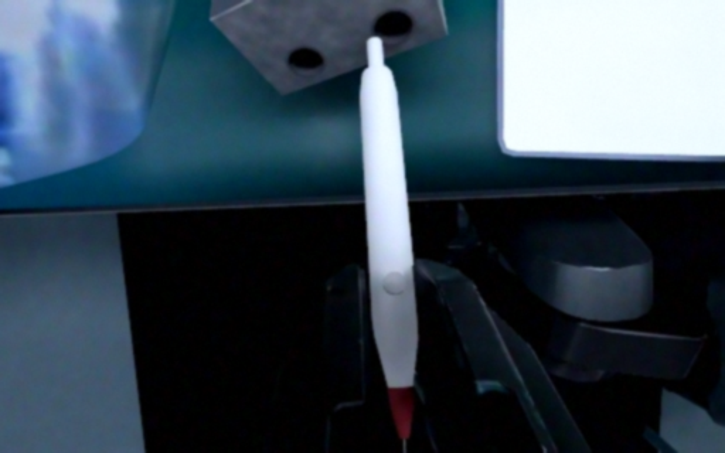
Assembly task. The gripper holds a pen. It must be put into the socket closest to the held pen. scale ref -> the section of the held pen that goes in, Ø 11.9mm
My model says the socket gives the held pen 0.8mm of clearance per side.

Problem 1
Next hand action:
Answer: Move the pen 7 mm to the right and 3 mm away from the viewer. Then guide it straight in.
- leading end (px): (374, 43)
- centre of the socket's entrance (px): (393, 28)
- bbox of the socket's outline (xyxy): [373, 11, 412, 44]
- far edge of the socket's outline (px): (394, 43)
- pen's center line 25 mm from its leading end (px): (378, 103)
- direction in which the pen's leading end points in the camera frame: [-0.04, -0.94, 0.35]
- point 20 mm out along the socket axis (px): (397, 72)
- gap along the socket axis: 8 mm
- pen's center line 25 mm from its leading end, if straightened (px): (378, 102)
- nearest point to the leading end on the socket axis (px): (395, 46)
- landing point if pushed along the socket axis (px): (373, 25)
